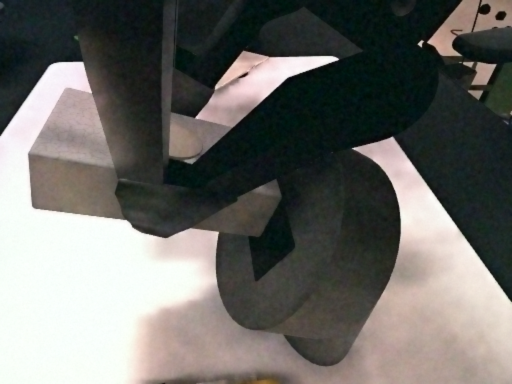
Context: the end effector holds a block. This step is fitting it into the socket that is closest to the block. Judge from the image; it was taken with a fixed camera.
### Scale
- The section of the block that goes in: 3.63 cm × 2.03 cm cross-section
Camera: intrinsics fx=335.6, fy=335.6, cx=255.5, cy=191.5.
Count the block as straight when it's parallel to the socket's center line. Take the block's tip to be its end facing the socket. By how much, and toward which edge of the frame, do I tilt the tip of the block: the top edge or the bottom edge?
10° toward the bottom edge
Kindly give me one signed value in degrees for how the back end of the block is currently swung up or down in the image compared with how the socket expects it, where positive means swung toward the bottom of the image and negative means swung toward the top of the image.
+10°
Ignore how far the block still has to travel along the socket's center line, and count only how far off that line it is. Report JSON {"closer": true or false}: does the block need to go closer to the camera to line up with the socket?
{"closer": true}
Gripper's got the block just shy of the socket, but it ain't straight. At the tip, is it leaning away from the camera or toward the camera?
Toward
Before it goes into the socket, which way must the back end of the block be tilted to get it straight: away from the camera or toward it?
The back end must be tilted 8° toward the camera.
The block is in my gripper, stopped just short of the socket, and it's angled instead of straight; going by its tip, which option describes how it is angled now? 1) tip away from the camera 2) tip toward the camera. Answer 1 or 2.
2
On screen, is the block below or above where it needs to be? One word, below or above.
above
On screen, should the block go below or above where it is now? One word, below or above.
below
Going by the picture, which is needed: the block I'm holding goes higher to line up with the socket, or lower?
lower
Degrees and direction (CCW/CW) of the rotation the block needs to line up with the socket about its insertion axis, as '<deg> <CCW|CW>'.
2 CW
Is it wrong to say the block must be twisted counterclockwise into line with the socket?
Yes
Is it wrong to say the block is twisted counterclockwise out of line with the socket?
No
